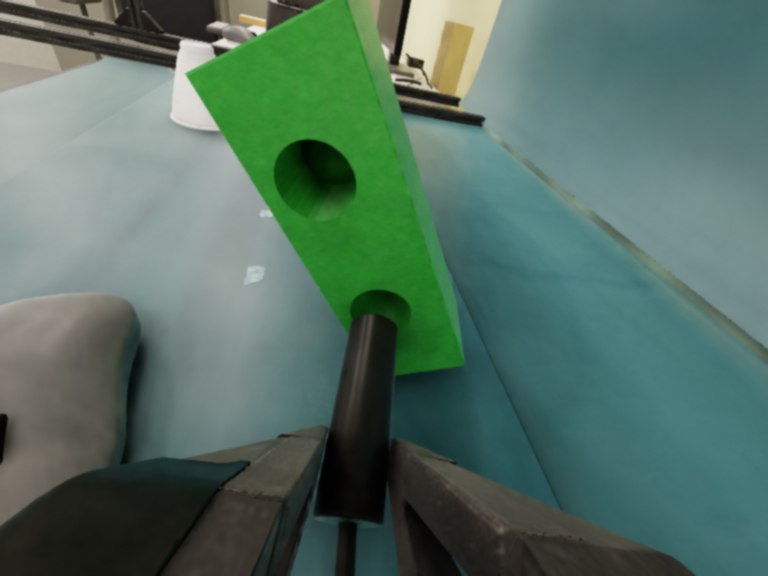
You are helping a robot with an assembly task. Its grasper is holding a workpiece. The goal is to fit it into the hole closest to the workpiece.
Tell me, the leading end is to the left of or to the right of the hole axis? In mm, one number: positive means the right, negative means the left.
-2.0

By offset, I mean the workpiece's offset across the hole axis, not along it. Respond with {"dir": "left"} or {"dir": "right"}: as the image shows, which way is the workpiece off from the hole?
{"dir": "left"}

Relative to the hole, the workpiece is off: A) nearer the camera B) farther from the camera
B

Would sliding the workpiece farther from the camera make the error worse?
Yes

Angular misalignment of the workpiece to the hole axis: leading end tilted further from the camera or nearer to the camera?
nearer

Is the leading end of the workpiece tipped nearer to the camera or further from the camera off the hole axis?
nearer

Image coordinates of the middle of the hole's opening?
(380,313)

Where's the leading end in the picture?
(374,327)

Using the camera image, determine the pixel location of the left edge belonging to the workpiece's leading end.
(349,324)

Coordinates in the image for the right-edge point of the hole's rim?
(411,317)

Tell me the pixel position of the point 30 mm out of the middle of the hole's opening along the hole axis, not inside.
(373,369)

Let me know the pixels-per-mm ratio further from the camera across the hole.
1.6

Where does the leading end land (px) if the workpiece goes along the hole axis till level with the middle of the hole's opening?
(374,322)
